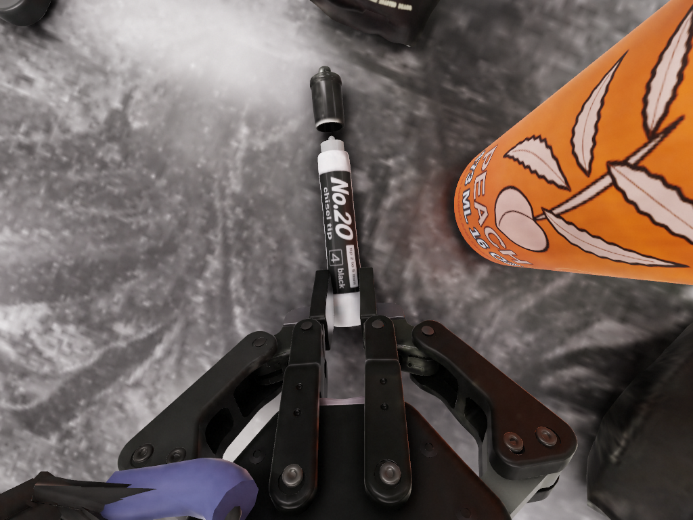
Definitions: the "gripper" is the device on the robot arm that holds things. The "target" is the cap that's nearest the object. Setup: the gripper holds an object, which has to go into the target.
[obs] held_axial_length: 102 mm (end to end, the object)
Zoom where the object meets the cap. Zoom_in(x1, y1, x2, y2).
zoom_in(260, 100, 390, 230)
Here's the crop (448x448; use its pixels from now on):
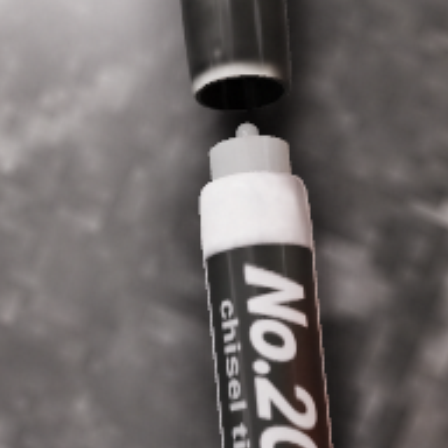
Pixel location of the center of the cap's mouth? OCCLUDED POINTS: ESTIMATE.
(242, 94)
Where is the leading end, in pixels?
(246, 123)
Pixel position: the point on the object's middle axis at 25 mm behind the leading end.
(261, 281)
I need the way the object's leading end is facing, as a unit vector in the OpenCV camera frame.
[-0.10, -1.00, 0.00]
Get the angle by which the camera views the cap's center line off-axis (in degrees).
69
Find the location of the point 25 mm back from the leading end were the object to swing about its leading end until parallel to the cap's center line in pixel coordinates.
(261, 282)
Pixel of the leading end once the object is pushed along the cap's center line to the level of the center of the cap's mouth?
(244, 98)
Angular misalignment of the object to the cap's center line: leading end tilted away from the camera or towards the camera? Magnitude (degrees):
1° away
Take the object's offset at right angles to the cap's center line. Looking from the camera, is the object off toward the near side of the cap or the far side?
Far side
